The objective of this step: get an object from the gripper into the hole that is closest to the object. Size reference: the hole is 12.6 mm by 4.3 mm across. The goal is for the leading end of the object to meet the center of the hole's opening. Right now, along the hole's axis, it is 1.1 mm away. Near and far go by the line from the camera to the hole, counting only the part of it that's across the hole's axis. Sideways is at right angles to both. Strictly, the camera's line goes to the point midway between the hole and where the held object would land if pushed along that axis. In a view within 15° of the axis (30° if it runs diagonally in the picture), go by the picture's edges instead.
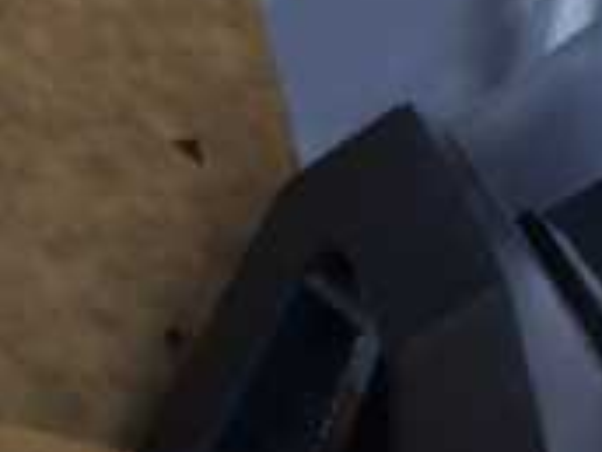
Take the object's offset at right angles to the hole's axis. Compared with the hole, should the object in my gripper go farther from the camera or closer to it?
It should go closer to the camera.

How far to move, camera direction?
2.5 mm toward the camera.

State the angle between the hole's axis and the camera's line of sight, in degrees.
53

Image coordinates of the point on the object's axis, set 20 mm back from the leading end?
(431, 210)

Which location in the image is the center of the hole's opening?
(234, 366)

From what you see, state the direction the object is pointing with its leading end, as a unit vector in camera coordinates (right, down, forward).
[-0.78, 0.54, 0.32]

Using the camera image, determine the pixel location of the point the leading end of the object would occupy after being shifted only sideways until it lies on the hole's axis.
(241, 357)

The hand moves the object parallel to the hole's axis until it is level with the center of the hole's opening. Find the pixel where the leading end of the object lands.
(233, 340)

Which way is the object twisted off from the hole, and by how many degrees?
Clockwise, 13°

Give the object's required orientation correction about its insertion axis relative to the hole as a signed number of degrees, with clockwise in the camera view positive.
-13°

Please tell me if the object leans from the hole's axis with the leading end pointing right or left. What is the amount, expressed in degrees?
15 degrees left

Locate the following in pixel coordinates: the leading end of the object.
(241, 331)
